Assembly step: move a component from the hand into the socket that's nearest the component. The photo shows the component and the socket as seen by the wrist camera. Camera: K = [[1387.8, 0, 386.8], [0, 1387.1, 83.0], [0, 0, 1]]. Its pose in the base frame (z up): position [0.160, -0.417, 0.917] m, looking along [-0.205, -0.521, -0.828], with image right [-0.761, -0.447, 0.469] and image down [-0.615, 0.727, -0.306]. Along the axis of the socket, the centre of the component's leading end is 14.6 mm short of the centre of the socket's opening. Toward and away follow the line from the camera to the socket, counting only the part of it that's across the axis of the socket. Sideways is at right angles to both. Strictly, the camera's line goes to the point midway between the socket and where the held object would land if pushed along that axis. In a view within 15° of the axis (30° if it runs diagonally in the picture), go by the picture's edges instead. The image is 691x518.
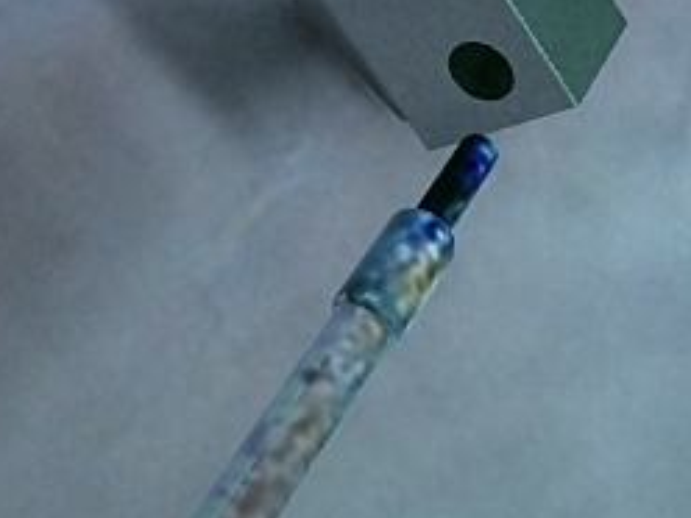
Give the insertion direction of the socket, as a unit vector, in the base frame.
[-0.13, -0.97, -0.20]
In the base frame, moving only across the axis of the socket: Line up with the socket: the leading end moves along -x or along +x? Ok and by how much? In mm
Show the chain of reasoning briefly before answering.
Move right ≈ -6.4 mm, along [-0.96, 0.07, 0.27]
Move to the far side ≈ 1.3 mm, along [-0.25, 0.23, -0.94]
x: -6.4 × -0.96 + 1.3 × -0.25 = 5.8 mm
Answer: +x, 5.8 mm
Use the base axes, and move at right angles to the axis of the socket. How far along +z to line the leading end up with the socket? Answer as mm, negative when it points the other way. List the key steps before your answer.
Move right ≈ -6.4 mm, along [-0.96, 0.07, 0.27]
Move to the far side ≈ 1.3 mm, along [-0.25, 0.23, -0.94]
z: -6.4 × 0.27 + 1.3 × -0.94 = -3.0 mm
Answer: -3.0
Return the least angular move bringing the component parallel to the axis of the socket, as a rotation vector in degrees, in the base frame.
[2, 0, 0]
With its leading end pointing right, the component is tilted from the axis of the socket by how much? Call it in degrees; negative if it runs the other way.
0
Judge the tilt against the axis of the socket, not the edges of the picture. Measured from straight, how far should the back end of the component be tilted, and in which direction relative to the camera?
2°, toward the camera
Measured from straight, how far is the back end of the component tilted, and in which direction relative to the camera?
2°, away from the camera
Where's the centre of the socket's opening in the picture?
(481, 71)
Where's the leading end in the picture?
(482, 146)
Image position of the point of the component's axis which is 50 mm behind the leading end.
(314, 397)
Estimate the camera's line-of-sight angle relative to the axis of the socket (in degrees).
43°
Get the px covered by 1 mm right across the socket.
6.5
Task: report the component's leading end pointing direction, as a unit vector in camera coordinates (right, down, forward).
[0.45, -0.58, 0.68]
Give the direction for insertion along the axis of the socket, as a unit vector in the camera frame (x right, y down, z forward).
[0.44, -0.57, 0.70]
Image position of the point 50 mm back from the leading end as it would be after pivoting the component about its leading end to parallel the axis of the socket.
(321, 393)
